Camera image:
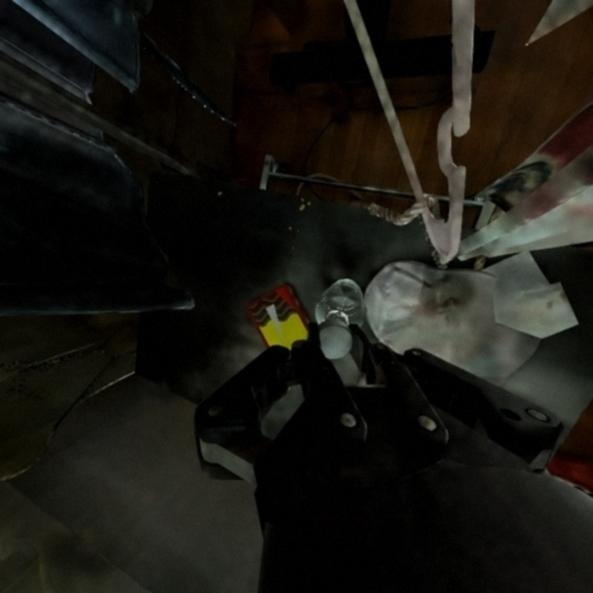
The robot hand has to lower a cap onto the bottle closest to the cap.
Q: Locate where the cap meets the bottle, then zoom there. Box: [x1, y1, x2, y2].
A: [290, 280, 390, 380]
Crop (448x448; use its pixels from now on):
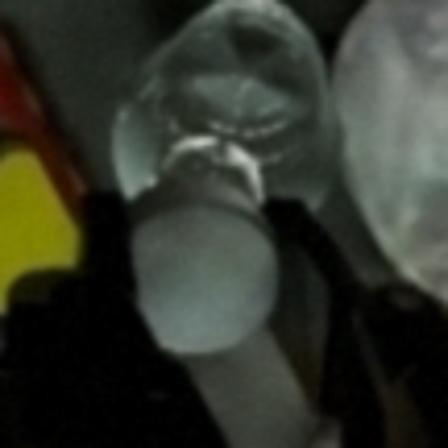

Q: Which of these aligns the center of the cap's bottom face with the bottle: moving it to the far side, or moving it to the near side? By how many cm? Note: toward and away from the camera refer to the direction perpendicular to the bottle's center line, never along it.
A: near side, 0.03 cm

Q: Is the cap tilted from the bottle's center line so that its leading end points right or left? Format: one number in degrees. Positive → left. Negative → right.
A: 18

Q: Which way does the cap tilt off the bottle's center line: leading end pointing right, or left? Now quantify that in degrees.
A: left, 18 deg
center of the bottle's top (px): (204, 197)
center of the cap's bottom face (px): (187, 249)
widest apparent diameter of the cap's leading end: 162 px
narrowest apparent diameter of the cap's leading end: 145 px
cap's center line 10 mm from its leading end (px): (197, 275)
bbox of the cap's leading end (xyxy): [106, 174, 267, 321]
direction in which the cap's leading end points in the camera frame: [-0.01, -0.26, 0.96]
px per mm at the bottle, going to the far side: 4.4

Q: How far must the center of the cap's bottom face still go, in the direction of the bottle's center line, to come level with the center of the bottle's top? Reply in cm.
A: Can't tell exactly from this far: about 2.50 to 4.70 cm. A closer look would help.
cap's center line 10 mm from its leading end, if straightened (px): (180, 268)
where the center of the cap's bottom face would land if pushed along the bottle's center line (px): (205, 199)
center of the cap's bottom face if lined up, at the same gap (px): (185, 247)
